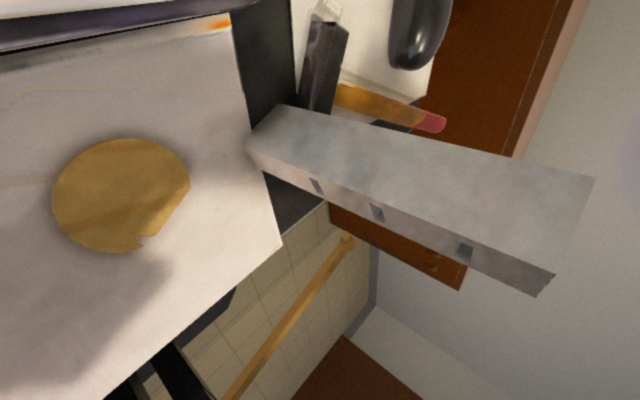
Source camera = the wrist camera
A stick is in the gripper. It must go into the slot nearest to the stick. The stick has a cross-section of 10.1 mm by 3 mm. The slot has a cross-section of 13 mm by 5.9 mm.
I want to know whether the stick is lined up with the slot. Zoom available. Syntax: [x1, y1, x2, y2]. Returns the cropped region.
[260, 130, 430, 300]
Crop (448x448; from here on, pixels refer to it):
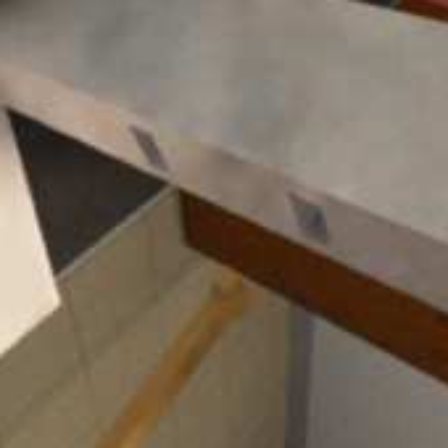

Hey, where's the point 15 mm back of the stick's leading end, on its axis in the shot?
(183, 361)

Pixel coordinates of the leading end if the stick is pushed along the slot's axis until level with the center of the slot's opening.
(294, 208)

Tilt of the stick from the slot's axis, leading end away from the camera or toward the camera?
toward

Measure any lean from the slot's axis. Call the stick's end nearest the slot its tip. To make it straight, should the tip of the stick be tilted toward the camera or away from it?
The tip should be tilted 4° away from the camera.

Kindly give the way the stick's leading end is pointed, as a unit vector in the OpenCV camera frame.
[0.61, -0.75, 0.24]

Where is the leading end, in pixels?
(241, 283)

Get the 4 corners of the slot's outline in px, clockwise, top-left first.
(287, 192), (319, 205), (332, 248), (302, 234)

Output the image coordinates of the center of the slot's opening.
(310, 221)
